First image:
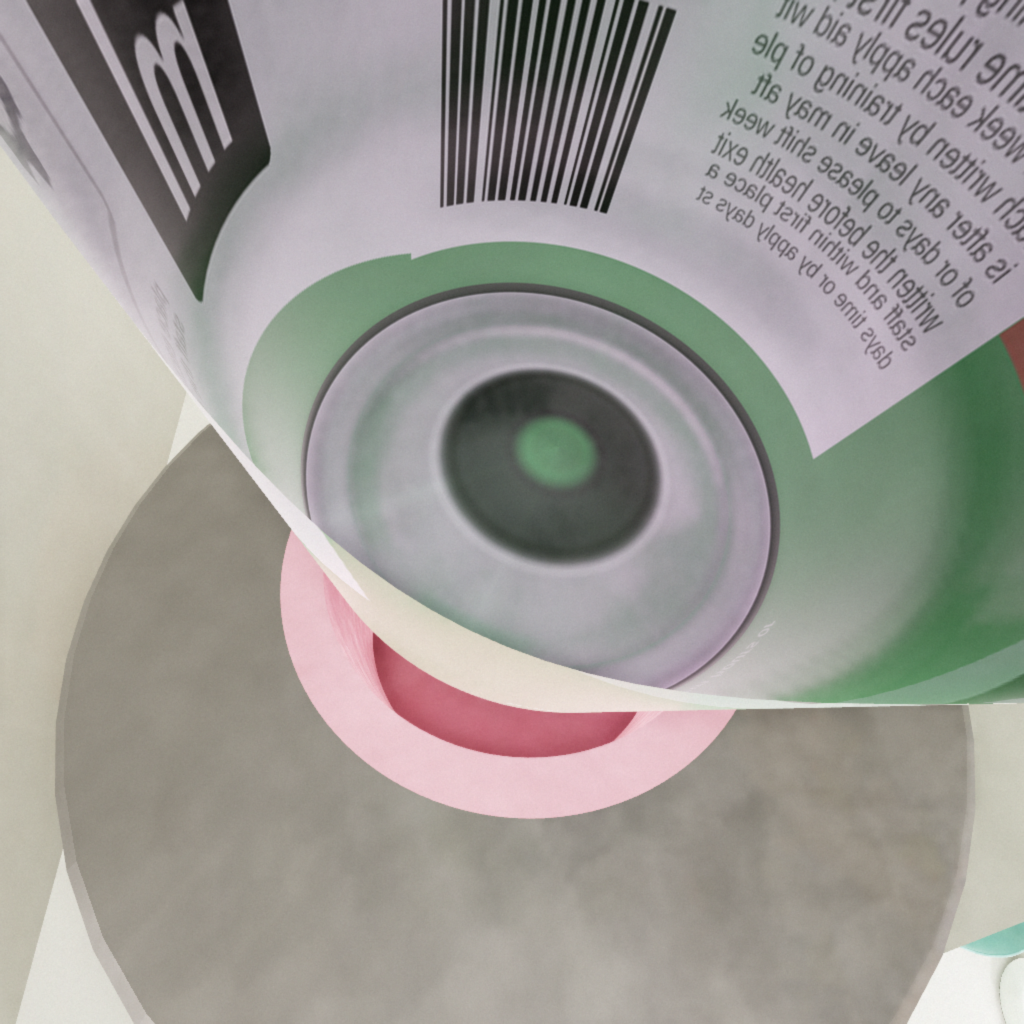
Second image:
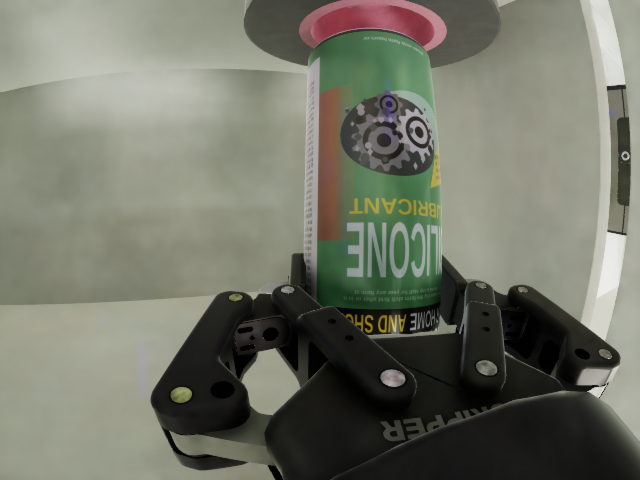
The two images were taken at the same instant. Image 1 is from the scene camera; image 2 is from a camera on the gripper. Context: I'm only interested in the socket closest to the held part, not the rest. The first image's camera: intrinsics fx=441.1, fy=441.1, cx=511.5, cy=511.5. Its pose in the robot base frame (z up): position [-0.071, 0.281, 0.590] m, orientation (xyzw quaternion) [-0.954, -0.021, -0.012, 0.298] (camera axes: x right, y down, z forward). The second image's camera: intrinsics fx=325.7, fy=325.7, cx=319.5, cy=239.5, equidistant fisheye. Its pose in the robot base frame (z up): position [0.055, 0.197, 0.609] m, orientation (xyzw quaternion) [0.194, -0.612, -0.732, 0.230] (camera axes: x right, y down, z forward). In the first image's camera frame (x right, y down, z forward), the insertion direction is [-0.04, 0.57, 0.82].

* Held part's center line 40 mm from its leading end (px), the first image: (695, 152)
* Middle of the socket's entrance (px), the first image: (525, 536)
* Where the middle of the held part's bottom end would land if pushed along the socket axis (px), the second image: (367, 33)
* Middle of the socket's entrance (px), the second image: (373, 34)
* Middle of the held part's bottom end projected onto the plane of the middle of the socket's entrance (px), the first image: (539, 530)
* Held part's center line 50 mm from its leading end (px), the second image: (372, 145)
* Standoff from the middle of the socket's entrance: 0.0178 m
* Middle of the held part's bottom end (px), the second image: (368, 61)
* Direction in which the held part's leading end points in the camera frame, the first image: [-0.16, 0.41, 0.90]
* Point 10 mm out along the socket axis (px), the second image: (373, 49)
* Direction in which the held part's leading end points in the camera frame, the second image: [0.01, -1.00, 0.03]
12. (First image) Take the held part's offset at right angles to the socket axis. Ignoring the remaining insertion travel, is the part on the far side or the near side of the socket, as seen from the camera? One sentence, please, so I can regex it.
It is on the far side.
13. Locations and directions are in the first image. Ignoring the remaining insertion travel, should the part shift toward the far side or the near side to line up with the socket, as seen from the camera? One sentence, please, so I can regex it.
It should shift toward the near side.
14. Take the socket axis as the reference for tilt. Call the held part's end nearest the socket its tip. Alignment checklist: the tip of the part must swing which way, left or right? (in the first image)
right
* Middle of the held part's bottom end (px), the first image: (550, 465)
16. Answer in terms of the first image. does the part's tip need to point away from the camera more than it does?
no
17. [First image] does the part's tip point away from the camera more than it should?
yes
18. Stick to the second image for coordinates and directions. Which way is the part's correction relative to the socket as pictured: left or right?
Right
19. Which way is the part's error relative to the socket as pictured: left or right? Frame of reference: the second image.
Left
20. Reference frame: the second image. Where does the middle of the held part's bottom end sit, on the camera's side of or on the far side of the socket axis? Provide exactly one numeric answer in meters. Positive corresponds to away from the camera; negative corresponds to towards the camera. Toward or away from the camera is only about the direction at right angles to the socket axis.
-0.0007
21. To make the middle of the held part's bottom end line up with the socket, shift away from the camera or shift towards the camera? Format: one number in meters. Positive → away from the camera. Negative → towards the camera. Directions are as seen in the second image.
0.0007
